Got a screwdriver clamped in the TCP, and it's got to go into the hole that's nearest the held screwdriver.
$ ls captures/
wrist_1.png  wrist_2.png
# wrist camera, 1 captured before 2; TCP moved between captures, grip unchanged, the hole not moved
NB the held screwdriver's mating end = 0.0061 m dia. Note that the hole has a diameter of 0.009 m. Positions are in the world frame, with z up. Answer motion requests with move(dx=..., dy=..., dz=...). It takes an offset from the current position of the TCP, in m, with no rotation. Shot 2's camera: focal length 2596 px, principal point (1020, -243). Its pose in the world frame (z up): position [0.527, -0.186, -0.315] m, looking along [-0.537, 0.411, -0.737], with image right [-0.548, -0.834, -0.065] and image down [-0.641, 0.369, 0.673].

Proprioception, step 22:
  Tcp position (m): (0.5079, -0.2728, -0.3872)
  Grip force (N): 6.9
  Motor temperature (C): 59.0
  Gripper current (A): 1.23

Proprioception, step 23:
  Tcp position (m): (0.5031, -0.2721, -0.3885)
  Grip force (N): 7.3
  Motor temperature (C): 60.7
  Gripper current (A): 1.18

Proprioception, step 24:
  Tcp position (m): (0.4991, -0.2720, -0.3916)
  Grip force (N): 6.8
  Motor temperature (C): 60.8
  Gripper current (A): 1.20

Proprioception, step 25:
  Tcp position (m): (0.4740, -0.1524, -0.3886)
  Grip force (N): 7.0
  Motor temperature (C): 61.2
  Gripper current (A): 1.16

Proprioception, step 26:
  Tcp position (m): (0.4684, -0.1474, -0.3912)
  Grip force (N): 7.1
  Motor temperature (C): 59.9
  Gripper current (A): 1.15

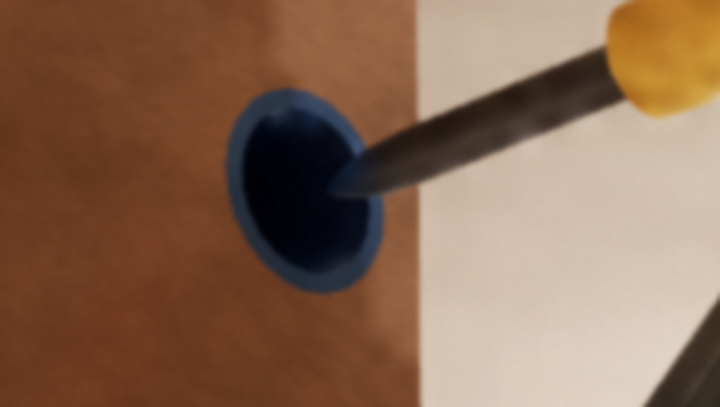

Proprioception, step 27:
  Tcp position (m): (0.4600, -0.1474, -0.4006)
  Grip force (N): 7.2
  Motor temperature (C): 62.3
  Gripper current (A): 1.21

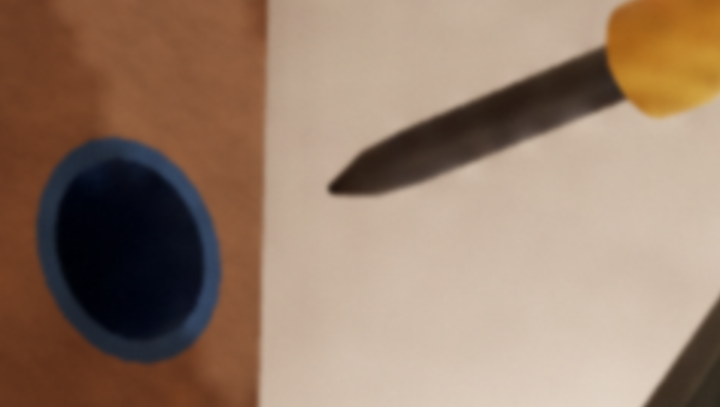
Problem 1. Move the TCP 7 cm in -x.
move(dx=-0.0700, dy=0.0000, dz=0.0000)
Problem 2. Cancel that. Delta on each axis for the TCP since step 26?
(-0.0084, 0.0000, -0.0094)
